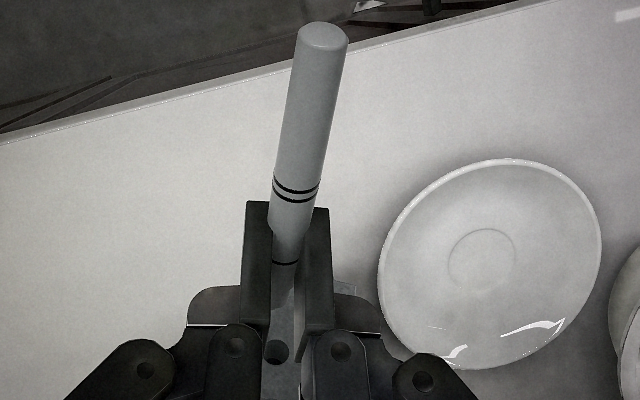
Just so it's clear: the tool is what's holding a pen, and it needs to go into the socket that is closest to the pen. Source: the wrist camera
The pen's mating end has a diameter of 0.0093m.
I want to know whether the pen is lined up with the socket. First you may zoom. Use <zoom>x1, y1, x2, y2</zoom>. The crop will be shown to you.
<zoom>190, 220, 360, 390</zoom>
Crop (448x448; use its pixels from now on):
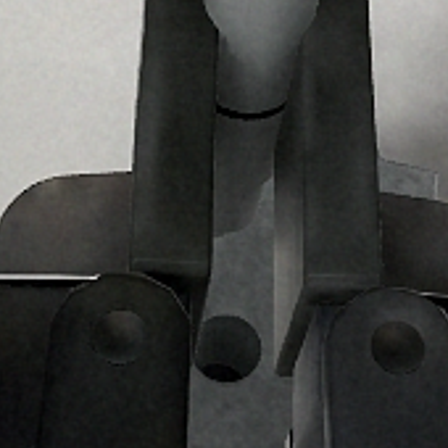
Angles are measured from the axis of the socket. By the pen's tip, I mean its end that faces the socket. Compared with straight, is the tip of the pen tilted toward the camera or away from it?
The tip is tilted 2° toward the camera.
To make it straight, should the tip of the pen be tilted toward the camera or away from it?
The tip should be tilted 2° away from the camera.
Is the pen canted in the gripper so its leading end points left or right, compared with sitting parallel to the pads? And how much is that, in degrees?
1° right
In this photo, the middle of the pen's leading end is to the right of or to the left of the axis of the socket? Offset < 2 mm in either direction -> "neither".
Left
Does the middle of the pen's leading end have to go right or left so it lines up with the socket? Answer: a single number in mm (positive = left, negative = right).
-4.3
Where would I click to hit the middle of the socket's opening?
(226, 348)
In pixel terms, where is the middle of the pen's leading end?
(216, 232)
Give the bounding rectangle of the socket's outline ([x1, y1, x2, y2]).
[190, 315, 261, 382]
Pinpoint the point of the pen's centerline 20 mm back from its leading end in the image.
(231, 142)
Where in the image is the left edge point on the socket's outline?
(190, 341)
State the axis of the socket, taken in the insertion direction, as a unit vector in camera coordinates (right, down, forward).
[-0.16, 0.64, 0.75]
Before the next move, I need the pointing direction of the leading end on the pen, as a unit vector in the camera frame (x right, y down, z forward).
[-0.15, 0.67, 0.73]
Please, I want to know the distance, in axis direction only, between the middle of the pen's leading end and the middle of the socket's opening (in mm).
33.3
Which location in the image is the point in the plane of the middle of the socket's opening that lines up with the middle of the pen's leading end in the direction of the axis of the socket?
(195, 345)
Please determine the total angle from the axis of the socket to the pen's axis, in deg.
2
